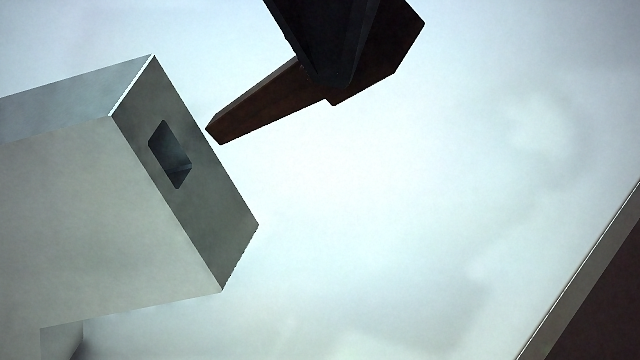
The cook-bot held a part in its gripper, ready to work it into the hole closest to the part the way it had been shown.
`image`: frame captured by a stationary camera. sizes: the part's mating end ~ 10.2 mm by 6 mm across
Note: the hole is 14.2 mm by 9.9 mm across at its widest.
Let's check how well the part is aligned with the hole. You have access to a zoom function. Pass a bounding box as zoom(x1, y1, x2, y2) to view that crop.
zoom(100, 0, 430, 330)
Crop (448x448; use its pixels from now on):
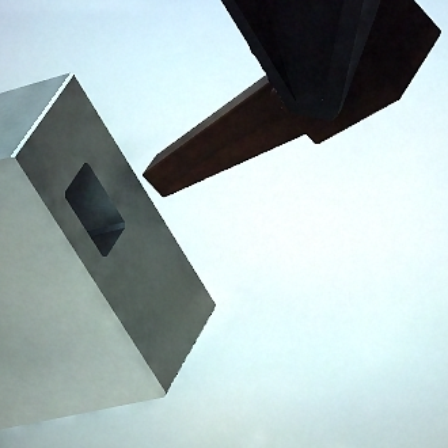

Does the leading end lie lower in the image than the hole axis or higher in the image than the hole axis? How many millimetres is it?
Higher, 2.7 mm

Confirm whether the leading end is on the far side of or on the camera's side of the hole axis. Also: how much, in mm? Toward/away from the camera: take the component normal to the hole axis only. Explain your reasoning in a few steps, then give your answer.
Leading end at (159, 177), hole at (95, 209)
Gap along the axis ≈ 16.6 mm
Pushed straight in, it lands at (80, 197)
Its miss has a component of 10.9 px towards the camera
Scale that way ≈ 3.51 px/mm
Offset = 10.9 / 3.51 = 3.1 mm
Answer: Camera's side, 3.1 mm

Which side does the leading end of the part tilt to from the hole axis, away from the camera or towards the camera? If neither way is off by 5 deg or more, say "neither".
Away
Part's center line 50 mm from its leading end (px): (355, 63)
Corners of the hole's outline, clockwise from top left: (86, 160), (126, 224), (104, 259), (63, 194)
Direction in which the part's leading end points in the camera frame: [-0.64, 0.33, 0.70]
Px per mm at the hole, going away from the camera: 3.5
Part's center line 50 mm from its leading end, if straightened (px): (415, 111)
